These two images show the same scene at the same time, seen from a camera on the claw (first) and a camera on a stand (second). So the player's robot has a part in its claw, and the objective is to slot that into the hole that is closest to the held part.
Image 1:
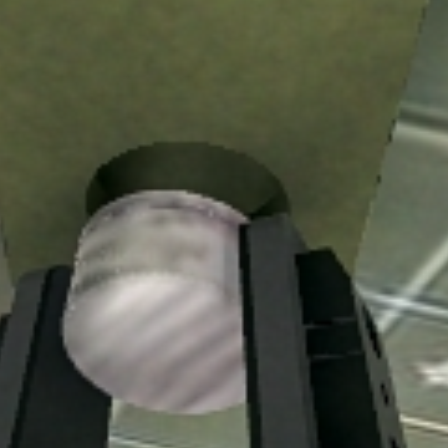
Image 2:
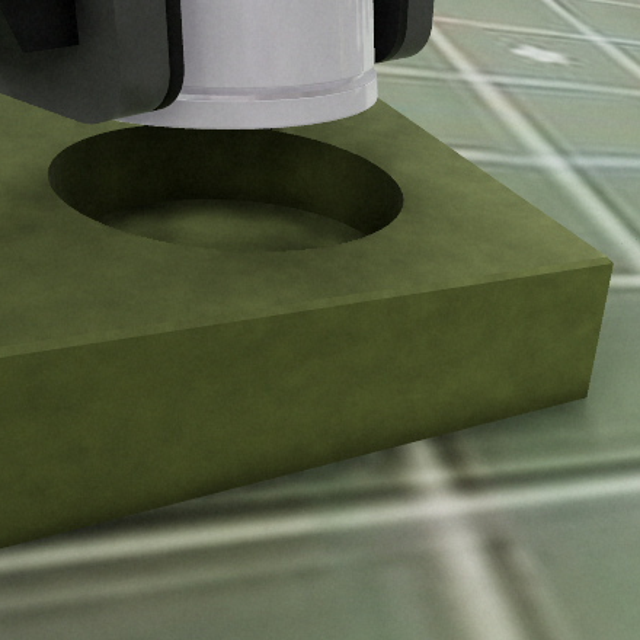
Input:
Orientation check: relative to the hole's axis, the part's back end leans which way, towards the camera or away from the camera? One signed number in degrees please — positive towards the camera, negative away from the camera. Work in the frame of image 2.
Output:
-5
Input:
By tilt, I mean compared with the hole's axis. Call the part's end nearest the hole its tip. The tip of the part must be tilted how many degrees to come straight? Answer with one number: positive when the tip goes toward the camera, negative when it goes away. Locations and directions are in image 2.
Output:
-5°
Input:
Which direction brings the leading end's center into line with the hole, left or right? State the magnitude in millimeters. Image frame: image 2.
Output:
Right, 2 mm
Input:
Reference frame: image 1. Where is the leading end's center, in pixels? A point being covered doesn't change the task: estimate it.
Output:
(174, 260)
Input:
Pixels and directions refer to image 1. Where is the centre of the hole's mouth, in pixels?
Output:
(185, 211)
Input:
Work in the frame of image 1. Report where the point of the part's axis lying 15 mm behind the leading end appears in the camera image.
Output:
(167, 346)
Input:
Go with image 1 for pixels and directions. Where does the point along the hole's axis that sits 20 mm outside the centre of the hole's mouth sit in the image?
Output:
(183, 322)
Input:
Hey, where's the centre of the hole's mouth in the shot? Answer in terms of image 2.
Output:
(236, 180)
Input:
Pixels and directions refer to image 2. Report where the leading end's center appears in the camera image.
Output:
(219, 90)
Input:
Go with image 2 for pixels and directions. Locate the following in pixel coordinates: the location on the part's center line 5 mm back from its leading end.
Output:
(213, 40)
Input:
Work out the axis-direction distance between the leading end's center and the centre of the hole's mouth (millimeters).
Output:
10 mm
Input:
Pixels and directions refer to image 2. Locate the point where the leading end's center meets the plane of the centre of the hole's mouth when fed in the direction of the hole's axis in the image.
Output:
(220, 181)
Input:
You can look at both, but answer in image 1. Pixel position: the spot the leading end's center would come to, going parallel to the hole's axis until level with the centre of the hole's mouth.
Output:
(176, 210)
